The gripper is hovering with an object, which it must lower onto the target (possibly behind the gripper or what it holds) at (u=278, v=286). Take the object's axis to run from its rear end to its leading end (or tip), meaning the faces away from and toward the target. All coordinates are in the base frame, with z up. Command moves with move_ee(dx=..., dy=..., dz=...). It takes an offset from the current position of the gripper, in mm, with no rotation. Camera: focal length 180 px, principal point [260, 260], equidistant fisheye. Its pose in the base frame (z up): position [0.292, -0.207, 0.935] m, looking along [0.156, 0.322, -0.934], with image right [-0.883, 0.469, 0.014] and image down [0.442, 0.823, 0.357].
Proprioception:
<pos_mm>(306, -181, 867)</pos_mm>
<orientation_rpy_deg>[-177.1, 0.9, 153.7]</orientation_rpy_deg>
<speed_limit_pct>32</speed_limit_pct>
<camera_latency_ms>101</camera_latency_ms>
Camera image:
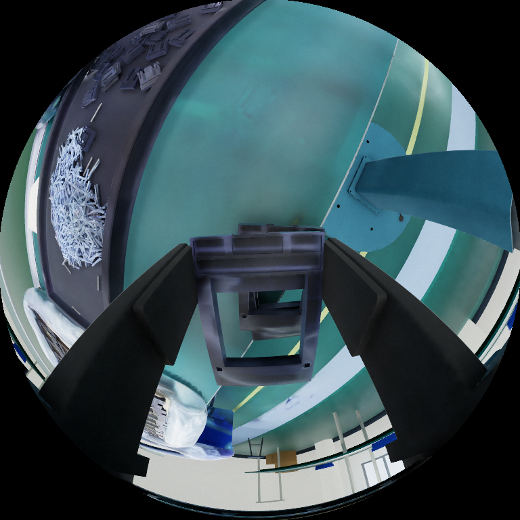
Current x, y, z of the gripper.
(306, -181, 867)
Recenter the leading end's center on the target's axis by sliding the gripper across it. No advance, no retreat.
move_ee(dx=-9, dy=9, dz=0)
